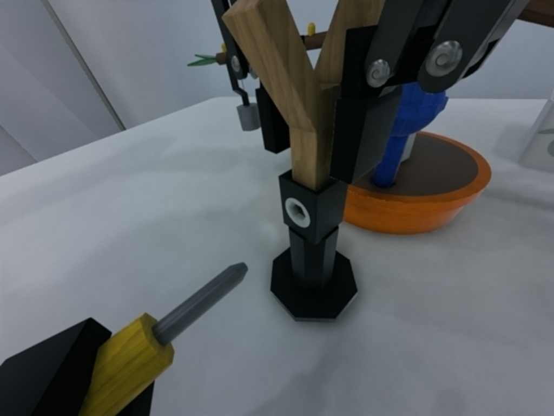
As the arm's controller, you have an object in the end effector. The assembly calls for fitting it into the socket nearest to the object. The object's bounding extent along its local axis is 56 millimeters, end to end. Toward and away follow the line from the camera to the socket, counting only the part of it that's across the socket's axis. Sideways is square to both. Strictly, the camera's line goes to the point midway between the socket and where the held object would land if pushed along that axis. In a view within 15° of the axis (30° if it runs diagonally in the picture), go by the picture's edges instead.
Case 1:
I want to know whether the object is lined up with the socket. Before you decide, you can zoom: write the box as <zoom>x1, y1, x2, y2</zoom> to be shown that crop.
<zoom>120, 170, 360, 410</zoom>
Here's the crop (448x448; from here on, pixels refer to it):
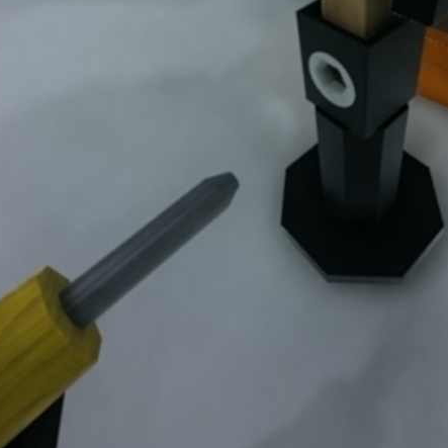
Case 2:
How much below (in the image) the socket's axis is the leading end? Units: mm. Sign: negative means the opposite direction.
+4.2
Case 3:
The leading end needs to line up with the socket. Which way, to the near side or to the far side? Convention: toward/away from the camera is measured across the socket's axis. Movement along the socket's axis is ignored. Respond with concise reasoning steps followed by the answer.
Leading end at (234,177), socket at (330,79)
Gap along the axis ≈ 29.9 mm
Pushed straight in, it lands at (351,88)
Its miss has a component of 11.1 px to the near side
Scale that way ≈ 2.42 px/mm
Offset = 11.1 / 2.42 = 4.6 mm
Answer: far side
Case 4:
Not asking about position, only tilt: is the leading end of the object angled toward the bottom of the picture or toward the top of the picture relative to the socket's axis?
up
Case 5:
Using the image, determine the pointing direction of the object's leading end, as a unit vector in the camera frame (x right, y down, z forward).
[0.73, -0.52, 0.44]
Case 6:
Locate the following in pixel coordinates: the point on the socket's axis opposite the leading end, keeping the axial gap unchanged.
(218,161)
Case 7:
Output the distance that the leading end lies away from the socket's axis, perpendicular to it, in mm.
6.2 mm
